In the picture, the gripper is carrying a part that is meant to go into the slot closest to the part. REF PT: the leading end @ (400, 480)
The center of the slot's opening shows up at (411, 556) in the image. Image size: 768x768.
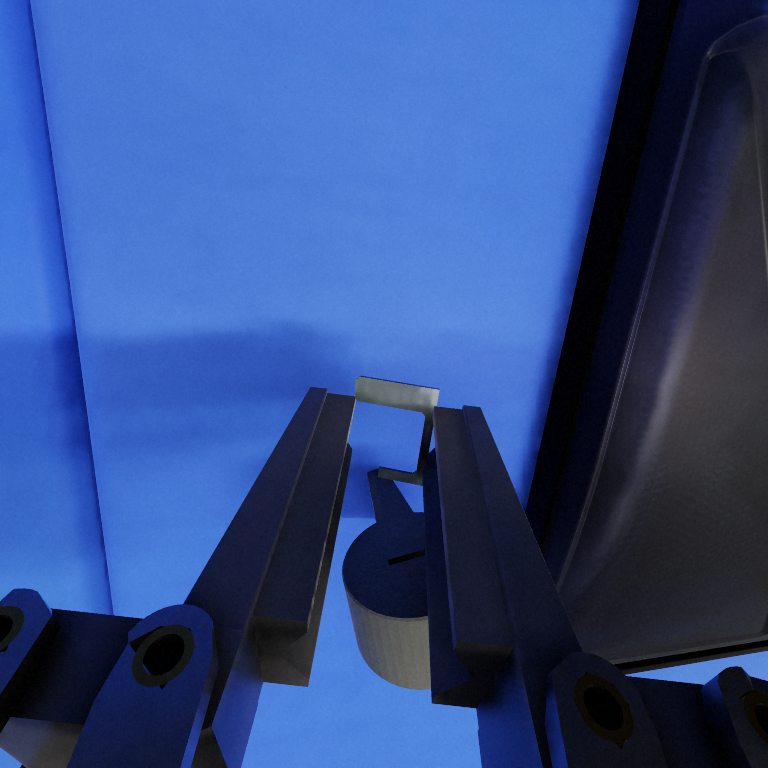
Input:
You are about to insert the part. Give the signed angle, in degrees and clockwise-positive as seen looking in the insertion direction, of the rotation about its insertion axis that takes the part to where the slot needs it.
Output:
-23°
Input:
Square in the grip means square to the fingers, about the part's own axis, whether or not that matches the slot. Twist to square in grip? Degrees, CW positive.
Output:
-8°
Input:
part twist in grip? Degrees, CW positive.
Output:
+8°
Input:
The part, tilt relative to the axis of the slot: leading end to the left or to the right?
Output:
Left
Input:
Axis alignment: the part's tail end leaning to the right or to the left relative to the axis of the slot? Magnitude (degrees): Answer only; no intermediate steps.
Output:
Right, 15°
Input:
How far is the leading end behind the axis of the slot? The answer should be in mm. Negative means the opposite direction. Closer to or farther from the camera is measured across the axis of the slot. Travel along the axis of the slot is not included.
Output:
+1.6
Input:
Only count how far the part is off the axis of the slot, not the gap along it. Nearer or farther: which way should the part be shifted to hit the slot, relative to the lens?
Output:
Nearer
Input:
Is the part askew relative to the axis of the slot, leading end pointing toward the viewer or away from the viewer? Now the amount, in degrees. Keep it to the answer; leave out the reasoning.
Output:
Away, 3°
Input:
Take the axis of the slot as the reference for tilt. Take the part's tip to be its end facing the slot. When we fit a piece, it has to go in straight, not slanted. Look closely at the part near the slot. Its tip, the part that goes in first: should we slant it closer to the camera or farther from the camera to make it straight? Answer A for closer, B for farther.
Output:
A
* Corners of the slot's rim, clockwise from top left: (387, 559), (432, 546), (435, 552), (389, 565)
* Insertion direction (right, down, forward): [0.15, 0.94, 0.30]
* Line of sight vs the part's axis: 57°
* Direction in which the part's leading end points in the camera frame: [-0.11, 0.94, 0.33]
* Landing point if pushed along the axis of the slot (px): (411, 552)
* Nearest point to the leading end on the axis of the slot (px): (400, 483)
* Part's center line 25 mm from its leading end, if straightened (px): (387, 398)
